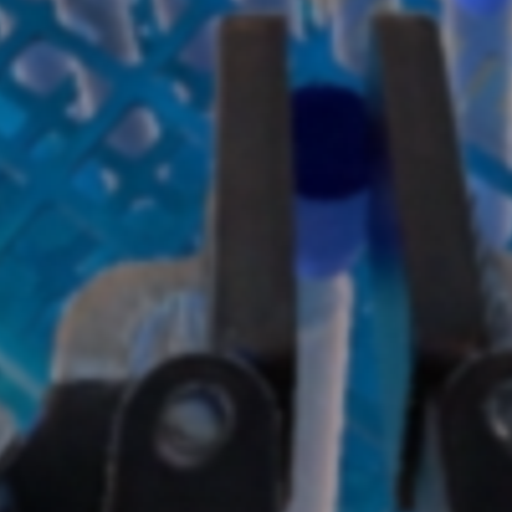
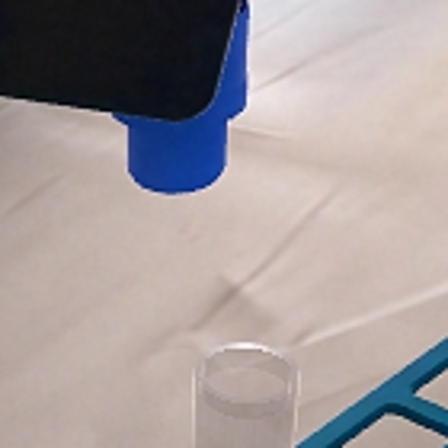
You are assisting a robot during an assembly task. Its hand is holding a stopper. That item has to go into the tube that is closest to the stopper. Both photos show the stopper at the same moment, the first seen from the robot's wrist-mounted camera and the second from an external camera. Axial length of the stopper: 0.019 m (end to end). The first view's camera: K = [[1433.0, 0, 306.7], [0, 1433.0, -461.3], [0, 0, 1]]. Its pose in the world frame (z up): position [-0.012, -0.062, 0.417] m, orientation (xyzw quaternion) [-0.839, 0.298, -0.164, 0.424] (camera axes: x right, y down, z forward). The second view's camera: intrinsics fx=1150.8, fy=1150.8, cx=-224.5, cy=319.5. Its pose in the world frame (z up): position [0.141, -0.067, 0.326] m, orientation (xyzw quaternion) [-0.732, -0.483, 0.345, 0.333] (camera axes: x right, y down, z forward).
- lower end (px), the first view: (318, 238)
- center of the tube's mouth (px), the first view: (303, 288)
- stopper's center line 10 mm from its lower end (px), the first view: (321, 187)
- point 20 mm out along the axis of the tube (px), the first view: (307, 202)
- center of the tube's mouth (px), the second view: (246, 372)
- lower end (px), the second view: (176, 174)
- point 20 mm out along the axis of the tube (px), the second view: (252, 226)
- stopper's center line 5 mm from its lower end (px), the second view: (176, 131)
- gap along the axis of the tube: 26.8 mm
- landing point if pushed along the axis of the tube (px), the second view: (175, 372)
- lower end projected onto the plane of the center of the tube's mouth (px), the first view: (312, 355)
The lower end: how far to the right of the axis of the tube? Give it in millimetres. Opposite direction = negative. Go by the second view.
-7.9
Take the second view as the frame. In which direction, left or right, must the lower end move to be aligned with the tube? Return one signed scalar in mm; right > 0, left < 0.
+7.9
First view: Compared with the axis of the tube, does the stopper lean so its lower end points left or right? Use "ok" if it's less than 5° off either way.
ok
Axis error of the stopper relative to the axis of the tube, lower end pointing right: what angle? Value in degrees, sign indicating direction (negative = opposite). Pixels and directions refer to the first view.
0
